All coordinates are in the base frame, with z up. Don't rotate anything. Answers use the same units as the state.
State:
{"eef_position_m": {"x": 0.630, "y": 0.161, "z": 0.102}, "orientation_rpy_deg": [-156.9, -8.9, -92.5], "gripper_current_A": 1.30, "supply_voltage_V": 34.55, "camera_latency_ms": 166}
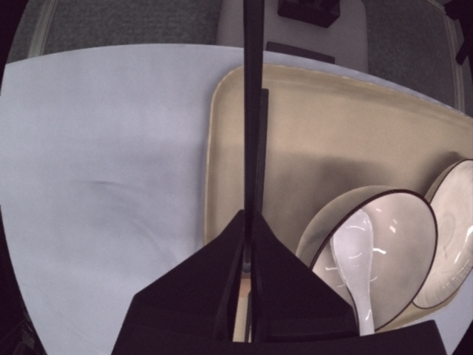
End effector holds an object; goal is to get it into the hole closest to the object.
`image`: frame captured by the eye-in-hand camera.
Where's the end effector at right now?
{"x": 0.630, "y": 0.161, "z": 0.102}
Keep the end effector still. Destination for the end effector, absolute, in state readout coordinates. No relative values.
{"x": 0.630, "y": 0.161, "z": 0.102}
